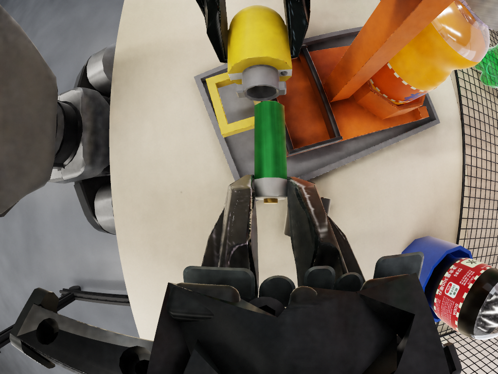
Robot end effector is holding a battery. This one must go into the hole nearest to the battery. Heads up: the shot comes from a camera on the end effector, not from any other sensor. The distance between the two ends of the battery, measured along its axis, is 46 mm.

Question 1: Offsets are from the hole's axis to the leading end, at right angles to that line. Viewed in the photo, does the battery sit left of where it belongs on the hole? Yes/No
No

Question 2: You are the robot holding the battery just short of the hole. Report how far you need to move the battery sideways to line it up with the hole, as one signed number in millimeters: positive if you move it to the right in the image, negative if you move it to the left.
-3 mm

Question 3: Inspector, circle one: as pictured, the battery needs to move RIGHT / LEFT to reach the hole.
Left

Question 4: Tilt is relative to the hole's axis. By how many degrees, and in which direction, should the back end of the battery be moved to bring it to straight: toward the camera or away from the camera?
5°, away from the camera

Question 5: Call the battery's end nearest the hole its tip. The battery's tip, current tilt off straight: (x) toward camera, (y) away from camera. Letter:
y

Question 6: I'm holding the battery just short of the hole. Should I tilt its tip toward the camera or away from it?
Toward the camera.

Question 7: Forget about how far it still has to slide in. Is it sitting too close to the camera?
Yes

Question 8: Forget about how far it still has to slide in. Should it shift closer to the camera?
No

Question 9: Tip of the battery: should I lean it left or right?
Left.

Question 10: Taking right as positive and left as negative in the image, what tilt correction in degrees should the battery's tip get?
-2°
